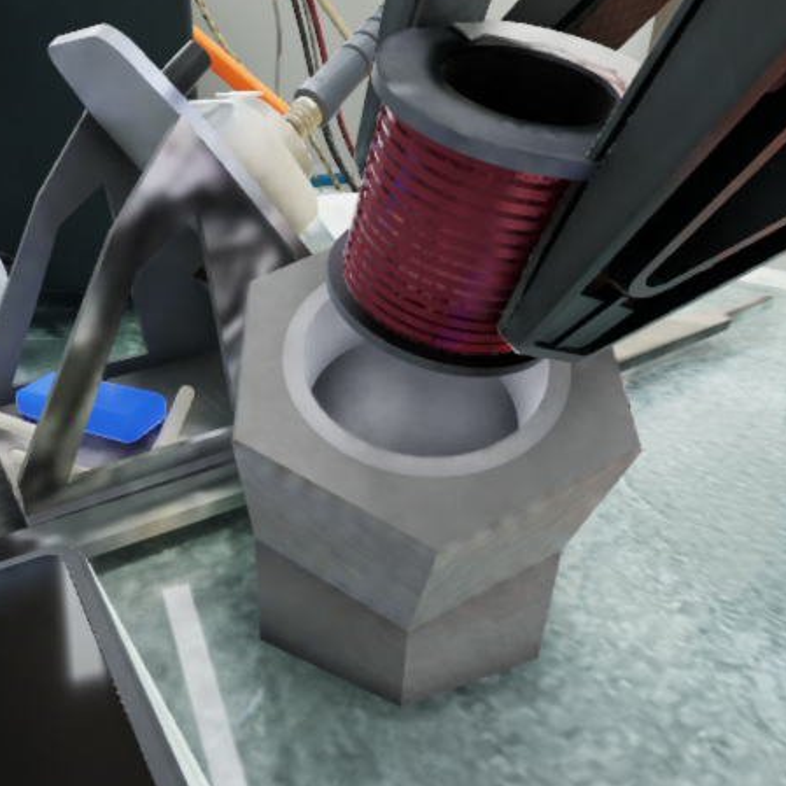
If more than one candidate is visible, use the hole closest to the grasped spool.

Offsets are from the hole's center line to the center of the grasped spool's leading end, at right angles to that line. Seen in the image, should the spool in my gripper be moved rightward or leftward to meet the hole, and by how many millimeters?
Leftward, 1.1 mm

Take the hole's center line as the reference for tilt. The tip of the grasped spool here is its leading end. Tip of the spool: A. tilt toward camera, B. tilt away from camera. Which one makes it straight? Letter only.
B

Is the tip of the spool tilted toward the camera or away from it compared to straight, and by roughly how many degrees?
Toward the camera, 10.1°

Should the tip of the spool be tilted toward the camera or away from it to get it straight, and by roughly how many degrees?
Away from the camera, 10.1°

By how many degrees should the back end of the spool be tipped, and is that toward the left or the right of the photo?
8.8°, toward the left.

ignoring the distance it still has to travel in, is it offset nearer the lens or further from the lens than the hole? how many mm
further from the lens, 5.0 mm

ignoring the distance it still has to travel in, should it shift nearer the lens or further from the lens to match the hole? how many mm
nearer the lens, 5.0 mm

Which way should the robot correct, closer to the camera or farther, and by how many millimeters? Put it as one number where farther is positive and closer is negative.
-5.0 mm
